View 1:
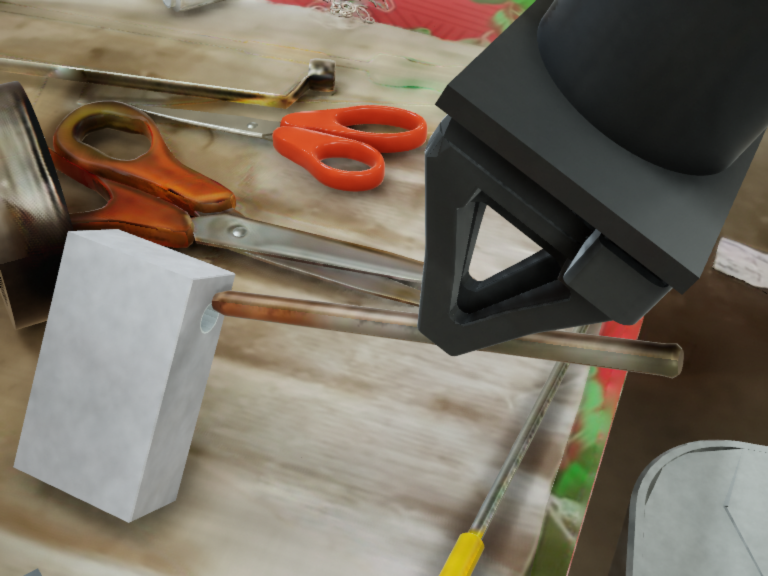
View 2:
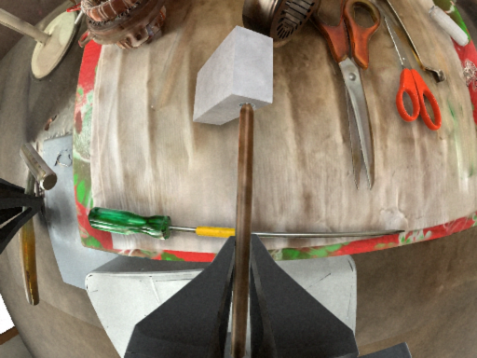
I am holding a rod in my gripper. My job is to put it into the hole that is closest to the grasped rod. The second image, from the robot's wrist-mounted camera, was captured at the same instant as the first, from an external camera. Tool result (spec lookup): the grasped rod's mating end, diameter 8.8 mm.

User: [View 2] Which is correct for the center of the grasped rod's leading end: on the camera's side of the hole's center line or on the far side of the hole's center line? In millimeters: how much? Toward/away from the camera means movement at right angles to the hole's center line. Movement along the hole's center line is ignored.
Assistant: 7.8 mm to the camera's side
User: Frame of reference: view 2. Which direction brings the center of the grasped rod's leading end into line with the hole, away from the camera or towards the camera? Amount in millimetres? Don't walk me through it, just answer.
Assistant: 7.8 mm away
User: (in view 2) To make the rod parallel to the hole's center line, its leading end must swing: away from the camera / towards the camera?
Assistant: Towards
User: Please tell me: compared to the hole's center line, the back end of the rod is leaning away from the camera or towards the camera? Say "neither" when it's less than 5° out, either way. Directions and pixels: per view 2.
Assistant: Towards
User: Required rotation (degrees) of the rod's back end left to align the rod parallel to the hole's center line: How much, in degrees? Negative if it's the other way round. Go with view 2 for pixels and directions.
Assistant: 1
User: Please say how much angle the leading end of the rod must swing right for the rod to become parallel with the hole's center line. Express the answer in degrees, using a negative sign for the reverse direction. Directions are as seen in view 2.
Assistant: 1
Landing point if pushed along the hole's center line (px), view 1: (209, 299)
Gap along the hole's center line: 3.0 mm
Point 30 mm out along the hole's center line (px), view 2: (244, 149)
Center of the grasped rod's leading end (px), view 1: (217, 302)
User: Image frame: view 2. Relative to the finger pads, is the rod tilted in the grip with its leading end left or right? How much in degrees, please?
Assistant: 0°
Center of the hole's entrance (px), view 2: (246, 105)
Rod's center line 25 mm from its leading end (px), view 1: (279, 310)
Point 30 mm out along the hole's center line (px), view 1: (285, 347)
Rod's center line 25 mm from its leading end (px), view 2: (245, 142)
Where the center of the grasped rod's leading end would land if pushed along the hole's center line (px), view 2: (247, 101)
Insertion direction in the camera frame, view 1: [-0.89, -0.32, 0.32]
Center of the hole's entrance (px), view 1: (209, 317)
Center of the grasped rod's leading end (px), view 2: (247, 106)
